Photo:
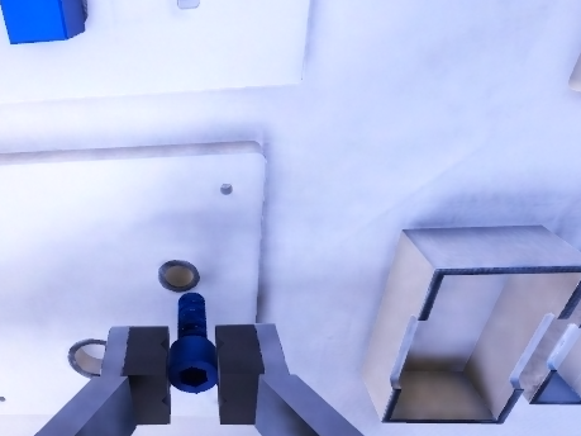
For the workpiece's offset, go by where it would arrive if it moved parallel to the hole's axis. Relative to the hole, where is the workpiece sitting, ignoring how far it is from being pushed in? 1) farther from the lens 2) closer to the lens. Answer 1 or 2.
1
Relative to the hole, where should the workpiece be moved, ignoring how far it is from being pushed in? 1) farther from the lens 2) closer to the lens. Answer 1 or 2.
2
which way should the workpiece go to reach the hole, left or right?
left
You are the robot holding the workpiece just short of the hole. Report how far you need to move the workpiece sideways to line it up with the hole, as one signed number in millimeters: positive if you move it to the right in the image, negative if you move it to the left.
-4.0 mm
